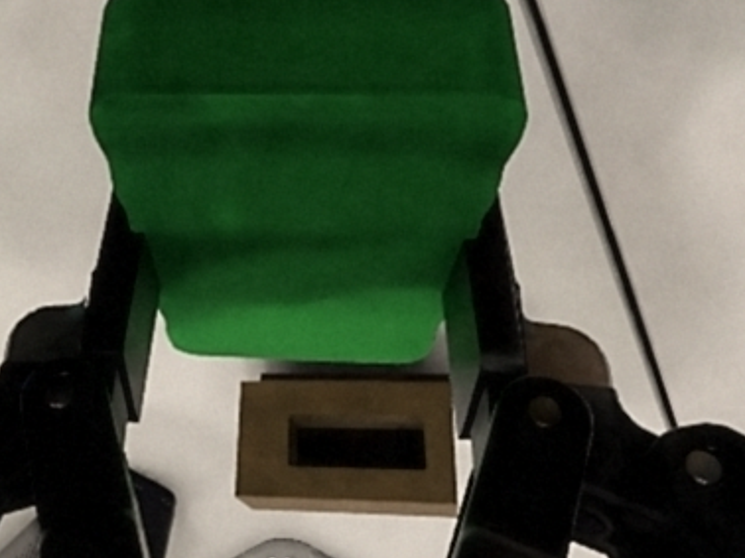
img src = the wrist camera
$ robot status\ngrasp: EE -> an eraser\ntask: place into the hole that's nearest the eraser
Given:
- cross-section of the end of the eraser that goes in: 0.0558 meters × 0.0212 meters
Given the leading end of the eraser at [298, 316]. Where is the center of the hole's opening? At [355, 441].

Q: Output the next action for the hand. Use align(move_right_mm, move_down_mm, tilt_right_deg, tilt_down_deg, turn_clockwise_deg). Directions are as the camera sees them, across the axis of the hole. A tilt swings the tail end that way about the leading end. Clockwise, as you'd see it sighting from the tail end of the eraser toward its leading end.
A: align(-4.4, -11.2, -9, 1, 1)
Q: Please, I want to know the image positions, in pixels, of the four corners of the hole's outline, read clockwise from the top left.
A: [288, 413], [424, 415], [426, 470], [287, 466]
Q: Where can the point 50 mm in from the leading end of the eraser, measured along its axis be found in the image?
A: [299, 216]
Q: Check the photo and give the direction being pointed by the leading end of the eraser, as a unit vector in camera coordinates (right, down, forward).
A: [0.09, 0.48, 0.87]
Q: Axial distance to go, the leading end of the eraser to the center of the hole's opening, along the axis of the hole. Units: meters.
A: Unclear from nearly end-on: probably 0.1820 to 0.2230 m. A look from the side would help.
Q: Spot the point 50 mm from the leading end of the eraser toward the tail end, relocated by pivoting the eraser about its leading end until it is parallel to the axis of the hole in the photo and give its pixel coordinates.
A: [256, 225]
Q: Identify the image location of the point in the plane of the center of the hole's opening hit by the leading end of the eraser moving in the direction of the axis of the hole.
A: [368, 468]
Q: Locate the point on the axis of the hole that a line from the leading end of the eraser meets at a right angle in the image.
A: [277, 271]
